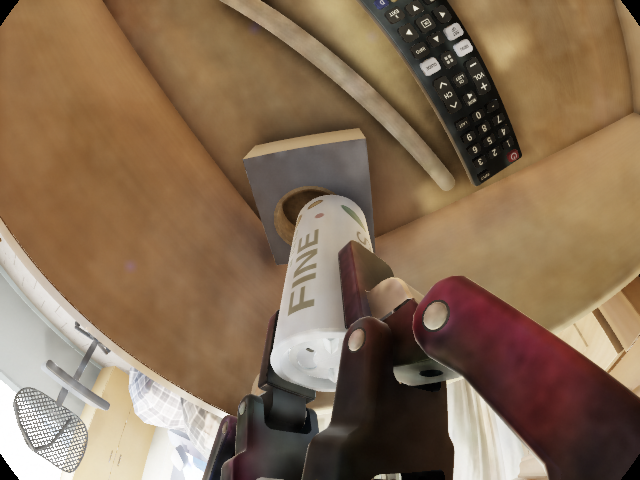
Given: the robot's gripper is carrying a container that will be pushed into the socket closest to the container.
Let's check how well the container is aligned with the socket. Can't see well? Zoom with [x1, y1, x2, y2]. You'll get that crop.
[160, 130, 440, 410]
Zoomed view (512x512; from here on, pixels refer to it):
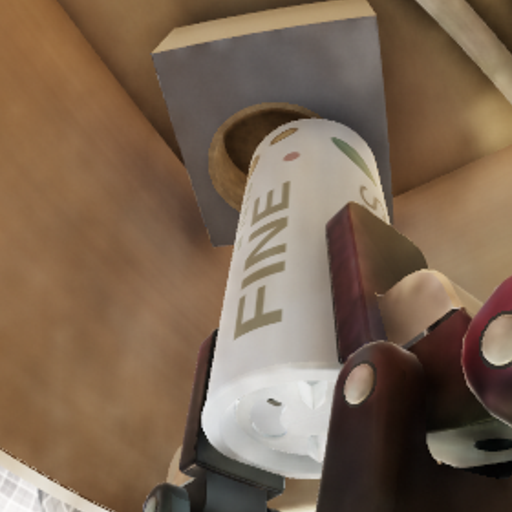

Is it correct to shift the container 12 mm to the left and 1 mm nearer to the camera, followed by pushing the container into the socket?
Yes. It's already straight, so go ahead.
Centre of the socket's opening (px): [276, 166]
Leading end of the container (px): [313, 173]
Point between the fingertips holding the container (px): [300, 295]
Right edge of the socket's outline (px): [340, 168]
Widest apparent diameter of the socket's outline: 126 px
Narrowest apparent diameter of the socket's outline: 109 px
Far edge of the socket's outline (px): [276, 217]
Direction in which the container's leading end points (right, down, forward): [0.03, -0.55, 0.84]
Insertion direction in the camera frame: [0.02, -0.57, 0.82]
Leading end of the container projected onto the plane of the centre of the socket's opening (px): [313, 170]
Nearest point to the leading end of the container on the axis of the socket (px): [276, 170]
